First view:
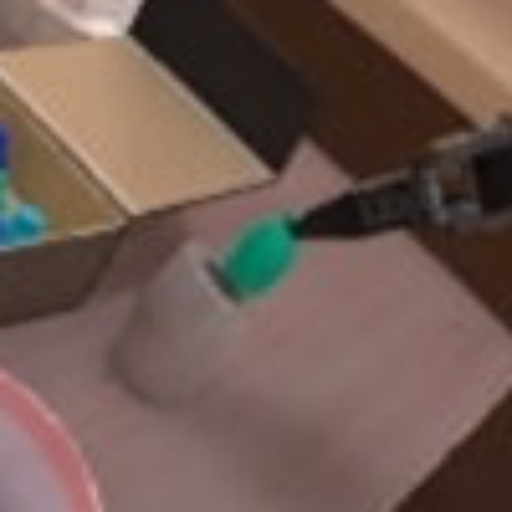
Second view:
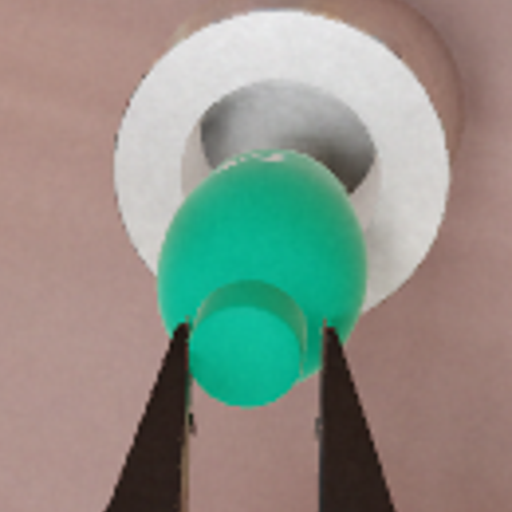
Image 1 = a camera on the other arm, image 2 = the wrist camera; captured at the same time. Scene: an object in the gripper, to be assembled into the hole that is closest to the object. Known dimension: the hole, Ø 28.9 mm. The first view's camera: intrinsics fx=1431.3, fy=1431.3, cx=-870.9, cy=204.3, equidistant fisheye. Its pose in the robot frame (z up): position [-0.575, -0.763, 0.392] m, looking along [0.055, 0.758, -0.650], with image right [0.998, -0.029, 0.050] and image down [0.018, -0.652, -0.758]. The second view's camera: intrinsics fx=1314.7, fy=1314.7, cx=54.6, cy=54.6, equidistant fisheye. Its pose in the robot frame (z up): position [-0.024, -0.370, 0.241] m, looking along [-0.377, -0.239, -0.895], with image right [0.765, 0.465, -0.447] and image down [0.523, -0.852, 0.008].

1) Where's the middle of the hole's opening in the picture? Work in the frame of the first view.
(223, 280)

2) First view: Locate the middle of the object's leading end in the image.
(239, 279)

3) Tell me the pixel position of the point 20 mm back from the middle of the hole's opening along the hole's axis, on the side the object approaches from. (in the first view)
(252, 250)

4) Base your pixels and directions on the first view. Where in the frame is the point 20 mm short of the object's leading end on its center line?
(269, 250)

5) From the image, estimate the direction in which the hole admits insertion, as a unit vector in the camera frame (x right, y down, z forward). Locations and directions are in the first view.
[-0.34, 0.68, 0.65]

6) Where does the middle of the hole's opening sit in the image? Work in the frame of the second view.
(280, 177)

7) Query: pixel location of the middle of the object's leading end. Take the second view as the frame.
(272, 224)

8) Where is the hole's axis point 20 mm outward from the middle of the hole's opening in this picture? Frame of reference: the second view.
(270, 224)

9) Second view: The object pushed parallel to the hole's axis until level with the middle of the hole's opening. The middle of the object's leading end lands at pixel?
(275, 209)

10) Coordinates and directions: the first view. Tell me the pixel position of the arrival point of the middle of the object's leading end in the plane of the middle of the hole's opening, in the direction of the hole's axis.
(229, 289)

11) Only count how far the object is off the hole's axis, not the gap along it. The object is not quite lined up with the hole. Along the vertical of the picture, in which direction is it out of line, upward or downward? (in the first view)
Downward

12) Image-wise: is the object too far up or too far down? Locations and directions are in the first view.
Too far down

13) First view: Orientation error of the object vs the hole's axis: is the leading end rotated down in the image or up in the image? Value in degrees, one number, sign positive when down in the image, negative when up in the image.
-2

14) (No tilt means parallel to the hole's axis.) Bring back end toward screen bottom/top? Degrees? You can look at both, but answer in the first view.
Toward screen top, 2°
